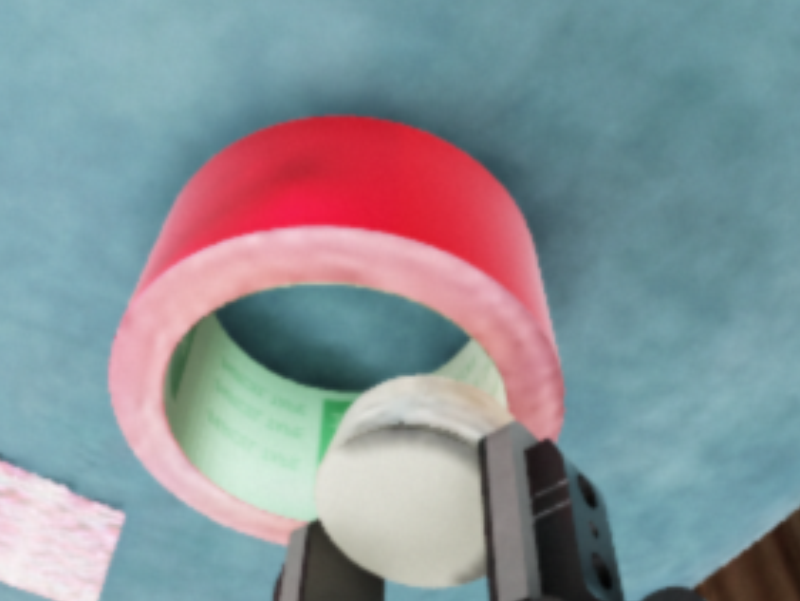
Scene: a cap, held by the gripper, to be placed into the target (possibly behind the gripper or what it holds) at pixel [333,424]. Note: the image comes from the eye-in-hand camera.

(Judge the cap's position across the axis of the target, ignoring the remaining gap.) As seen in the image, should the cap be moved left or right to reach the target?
Left

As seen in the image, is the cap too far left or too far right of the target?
Too far right

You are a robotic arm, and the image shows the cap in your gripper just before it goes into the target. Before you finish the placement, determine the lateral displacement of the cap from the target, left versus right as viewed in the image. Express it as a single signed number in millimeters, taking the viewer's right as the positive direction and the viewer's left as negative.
+21.2 mm

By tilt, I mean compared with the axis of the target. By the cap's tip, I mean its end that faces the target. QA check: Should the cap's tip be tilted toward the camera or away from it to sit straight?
The tip should be tilted 13° toward the camera.

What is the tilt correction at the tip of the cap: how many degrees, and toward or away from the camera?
13° toward the camera

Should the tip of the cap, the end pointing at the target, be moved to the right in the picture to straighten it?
No

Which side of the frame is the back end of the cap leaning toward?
Left

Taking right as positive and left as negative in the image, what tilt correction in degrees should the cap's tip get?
-12°
